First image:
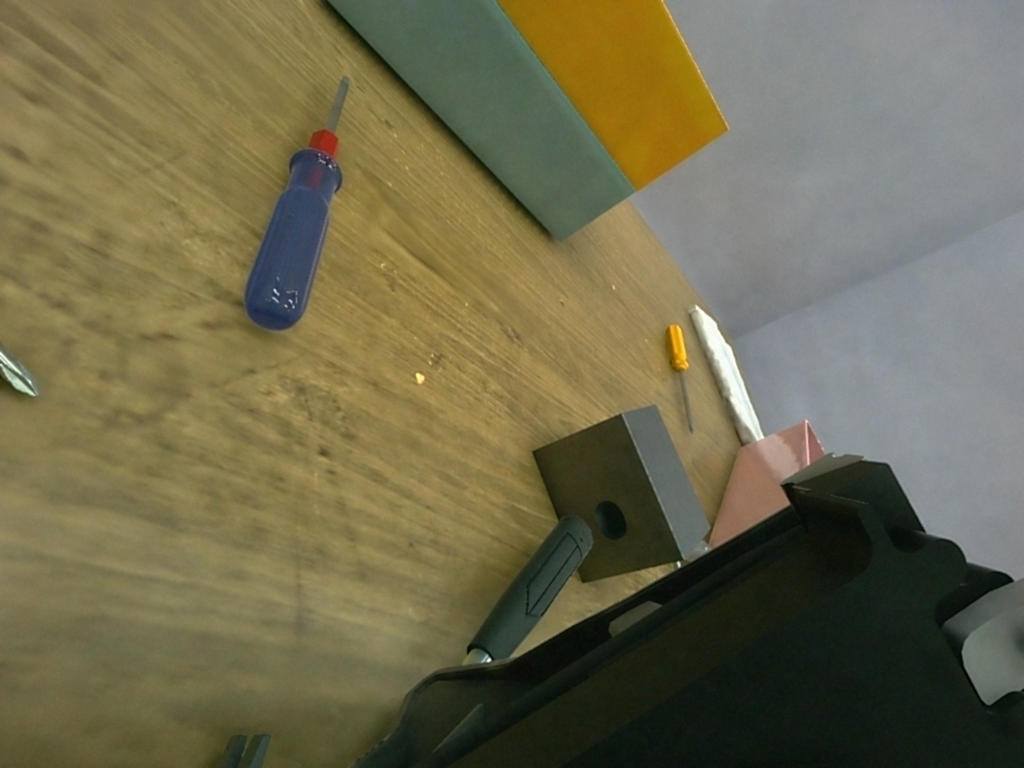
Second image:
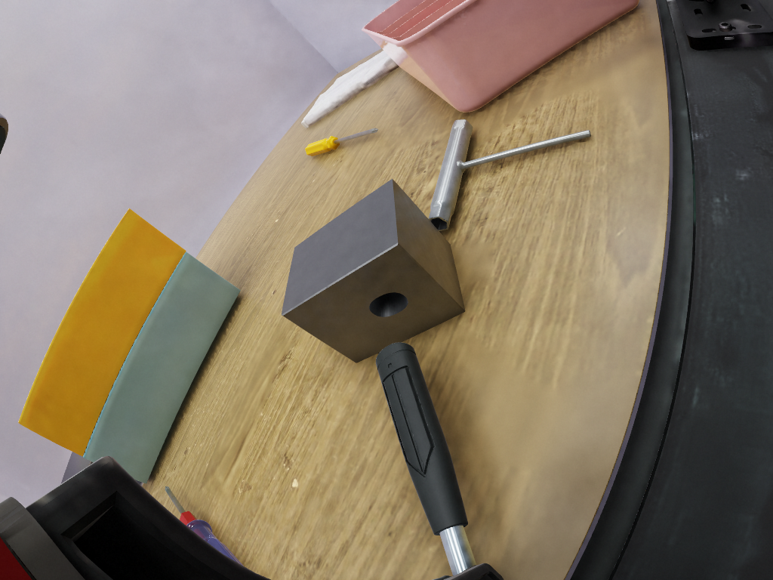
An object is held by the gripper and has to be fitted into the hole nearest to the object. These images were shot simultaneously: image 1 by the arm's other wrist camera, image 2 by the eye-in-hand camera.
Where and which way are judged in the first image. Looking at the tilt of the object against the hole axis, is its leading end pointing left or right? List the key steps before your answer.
Leading end at (577, 531)
50 mm back along its center line: (527, 597)
If it were straight, that would be at (518, 569)
The difference has a component of 7.4 px right
At about 2.34 px/mm, that's 7.4 / 2.34 = 3.2 mm
Its back end leans asin(3.2 / 50) = 4° that way, so its leading end points left
Final answer: left
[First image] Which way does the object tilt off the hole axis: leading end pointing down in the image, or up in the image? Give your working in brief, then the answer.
Leading end at (577, 531)
50 mm back along its center line: (527, 597)
If it were straight, that would be at (518, 569)
The difference has a component of 27.0 px down in the image
At about 2.6 px/mm, that's 27.0 / 2.6 = 10.4 mm
Its back end leans asin(10.4 / 50) = 12° that way, so its leading end points up in the image
Final answer: up
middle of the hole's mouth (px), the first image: (610, 520)
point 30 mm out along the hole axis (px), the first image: (584, 538)
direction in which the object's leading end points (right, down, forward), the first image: [0.49, -0.25, 0.84]
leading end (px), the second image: (393, 352)
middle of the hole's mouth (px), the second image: (388, 305)
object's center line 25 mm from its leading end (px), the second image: (408, 397)
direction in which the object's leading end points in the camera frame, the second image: [-0.22, -0.63, 0.74]
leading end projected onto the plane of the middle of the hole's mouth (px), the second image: (391, 313)
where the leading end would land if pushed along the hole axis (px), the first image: (597, 518)
